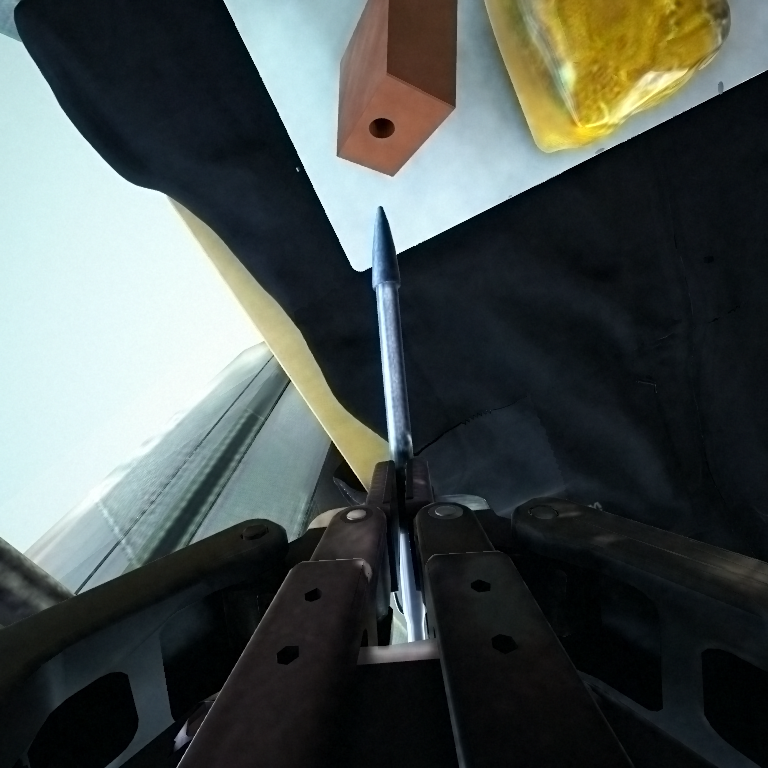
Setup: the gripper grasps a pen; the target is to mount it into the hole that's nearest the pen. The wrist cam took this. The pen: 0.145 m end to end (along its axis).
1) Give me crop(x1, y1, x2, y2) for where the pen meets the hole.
crop(250, 50, 530, 330)
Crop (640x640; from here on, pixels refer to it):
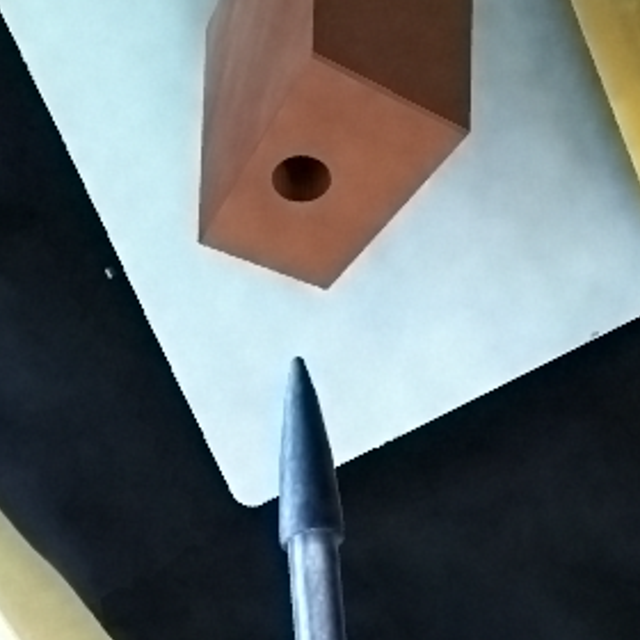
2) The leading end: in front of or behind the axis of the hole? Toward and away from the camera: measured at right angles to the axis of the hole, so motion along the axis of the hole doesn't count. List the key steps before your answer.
Leading end at (297, 360), hole at (301, 179)
Gap along the axis ≈ 25.0 mm
Pushed straight in, it lands at (302, 206)
Its miss has a component of 26.7 px away from the viewer
Scale that way ≈ 4.83 px/mm
Offset = 26.7 / 4.83 = 5.5 mm
Answer: behind
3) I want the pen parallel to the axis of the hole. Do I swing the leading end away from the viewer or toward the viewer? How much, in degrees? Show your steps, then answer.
If it were straight, the pen would be seen about 61° from end-on
It's seen about 57° from end-on
Its back end leans 61 - 57 = 4° toward the viewer, so its leading end points away from the viewer
Answer: toward, 4 degrees
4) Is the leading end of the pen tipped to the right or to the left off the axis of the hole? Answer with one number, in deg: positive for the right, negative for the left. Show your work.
Leading end at (297, 360)
30 mm back along its center line: (313, 544)
If it were straight, that would be at (291, 550)
The difference has a component of 21.0 px to the right
At about 6.61 px/mm, that's 21.0 / 6.61 = 3.2 mm
Its back end leans asin(3.2 / 30) = 6° that way, so its leading end points to the left
Answer: -6
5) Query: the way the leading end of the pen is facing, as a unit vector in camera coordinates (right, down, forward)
[-0.08, -0.99, 0.14]
